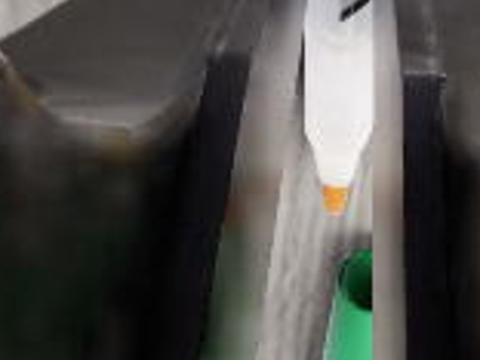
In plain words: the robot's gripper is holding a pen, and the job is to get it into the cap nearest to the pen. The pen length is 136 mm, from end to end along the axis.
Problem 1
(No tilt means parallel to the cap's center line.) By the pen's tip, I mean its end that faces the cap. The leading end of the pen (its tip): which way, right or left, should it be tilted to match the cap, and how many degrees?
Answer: Left, 4°
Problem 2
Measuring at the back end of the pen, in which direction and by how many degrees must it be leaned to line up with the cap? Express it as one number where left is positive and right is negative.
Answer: -4°
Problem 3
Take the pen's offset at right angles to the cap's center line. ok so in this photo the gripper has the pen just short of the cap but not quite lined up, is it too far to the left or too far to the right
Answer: too far to the left
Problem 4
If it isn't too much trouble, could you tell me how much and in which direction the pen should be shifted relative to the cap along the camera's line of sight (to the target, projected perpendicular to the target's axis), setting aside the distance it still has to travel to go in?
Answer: 1 mm away from the camera
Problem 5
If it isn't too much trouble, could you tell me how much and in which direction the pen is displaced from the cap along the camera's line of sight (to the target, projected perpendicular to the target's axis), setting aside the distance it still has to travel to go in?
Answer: 1 mm toward the camera
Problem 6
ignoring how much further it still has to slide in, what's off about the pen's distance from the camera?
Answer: it's too close
